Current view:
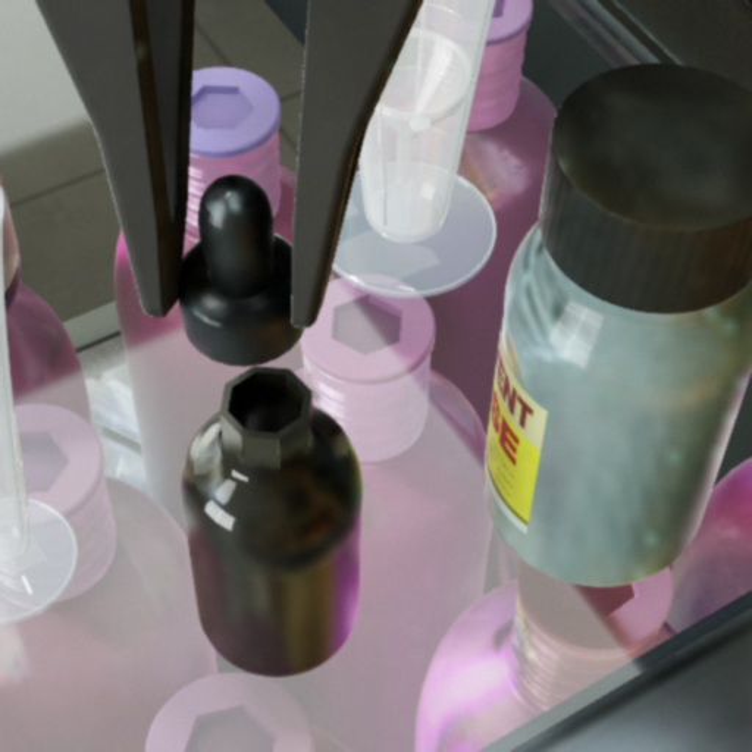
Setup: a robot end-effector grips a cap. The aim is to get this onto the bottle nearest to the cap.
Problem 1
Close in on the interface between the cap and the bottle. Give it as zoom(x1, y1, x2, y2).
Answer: zoom(90, 50, 530, 490)
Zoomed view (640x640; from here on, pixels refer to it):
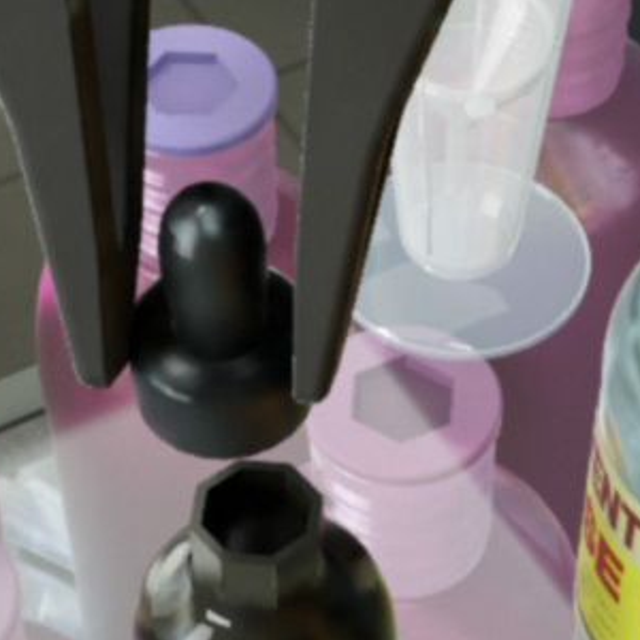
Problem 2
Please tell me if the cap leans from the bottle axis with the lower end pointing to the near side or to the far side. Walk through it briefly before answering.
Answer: If it were straight, the cap would be seen about 40° from end-on
It's seen about 34° from end-on
Its tail end leans 40 - 34 = 6° to the near side, so its lower end points to the far side
=> Far side
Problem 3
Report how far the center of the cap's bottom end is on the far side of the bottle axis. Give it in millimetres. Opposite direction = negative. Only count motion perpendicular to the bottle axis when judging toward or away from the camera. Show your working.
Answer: Lower end at (226, 386), bottle at (256, 511)
Gap along the axis ≈ 19.0 mm
Pushed straight on, it lands at (233, 482)
Its miss has a component of 30.4 px to the far side
Scale that way ≈ 6.34 px/mm
Offset = 30.4 / 6.34 = 4.8 mm
=> 4.8
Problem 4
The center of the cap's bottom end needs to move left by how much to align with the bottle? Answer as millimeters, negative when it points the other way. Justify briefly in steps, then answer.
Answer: Lower end at (226, 386), bottle at (256, 511)
Gap along the axis ≈ 19.0 mm
Pushed straight on, it lands at (233, 482)
Its miss has a component of 21.0 px left
Scale that way ≈ 7.99 px/mm
Offset = 21.0 / 7.99 = 2.6 mm
=> -2.6
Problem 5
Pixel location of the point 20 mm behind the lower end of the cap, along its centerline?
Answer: (216, 287)
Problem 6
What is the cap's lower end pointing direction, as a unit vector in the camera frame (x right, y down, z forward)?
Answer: [-0.01, 0.52, 0.85]
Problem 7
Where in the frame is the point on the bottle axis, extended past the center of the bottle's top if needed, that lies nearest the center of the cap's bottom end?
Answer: (250, 415)
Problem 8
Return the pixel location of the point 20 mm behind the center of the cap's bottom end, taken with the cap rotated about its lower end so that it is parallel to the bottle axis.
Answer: (217, 272)
